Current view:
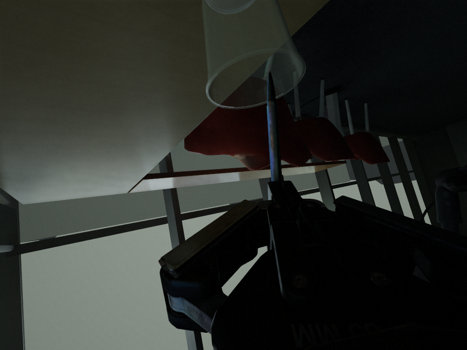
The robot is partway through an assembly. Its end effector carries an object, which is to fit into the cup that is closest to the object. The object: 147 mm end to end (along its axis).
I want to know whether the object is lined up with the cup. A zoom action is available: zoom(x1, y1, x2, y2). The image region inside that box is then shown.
zoom(110, 0, 400, 290)
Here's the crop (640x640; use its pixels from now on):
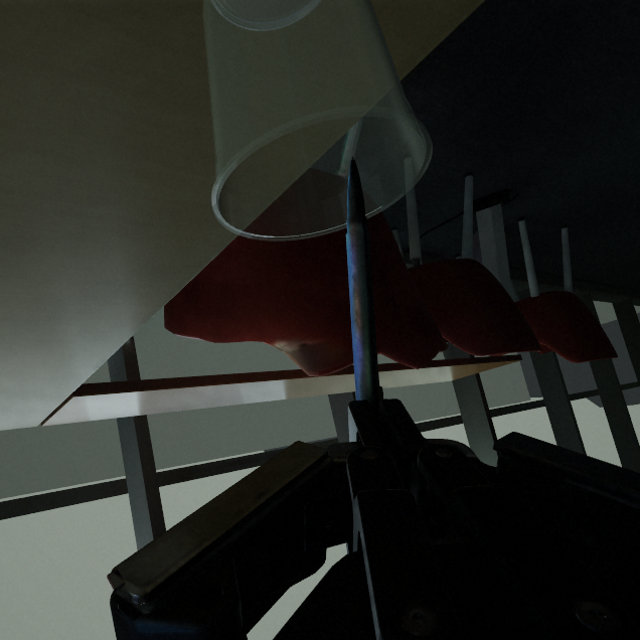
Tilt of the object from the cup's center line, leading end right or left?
right
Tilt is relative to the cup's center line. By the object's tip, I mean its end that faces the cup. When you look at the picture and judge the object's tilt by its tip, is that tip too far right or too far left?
The tip is too far right.
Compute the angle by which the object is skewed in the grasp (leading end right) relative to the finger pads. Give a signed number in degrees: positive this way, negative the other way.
0
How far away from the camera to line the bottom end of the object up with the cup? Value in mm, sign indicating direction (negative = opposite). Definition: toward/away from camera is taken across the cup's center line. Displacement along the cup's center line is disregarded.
19.5
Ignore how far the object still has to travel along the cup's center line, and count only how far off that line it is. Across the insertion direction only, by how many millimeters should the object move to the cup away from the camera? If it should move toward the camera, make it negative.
+19.5 mm
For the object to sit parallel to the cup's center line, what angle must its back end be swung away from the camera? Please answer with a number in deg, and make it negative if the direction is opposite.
0
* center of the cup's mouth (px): (320, 188)
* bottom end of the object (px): (352, 157)
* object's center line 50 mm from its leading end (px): (359, 281)
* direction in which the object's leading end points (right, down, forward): [-0.04, -0.99, 0.11]
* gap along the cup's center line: 2.4 mm
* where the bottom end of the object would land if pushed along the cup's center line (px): (351, 151)
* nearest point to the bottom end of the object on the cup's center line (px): (321, 194)
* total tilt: 10°
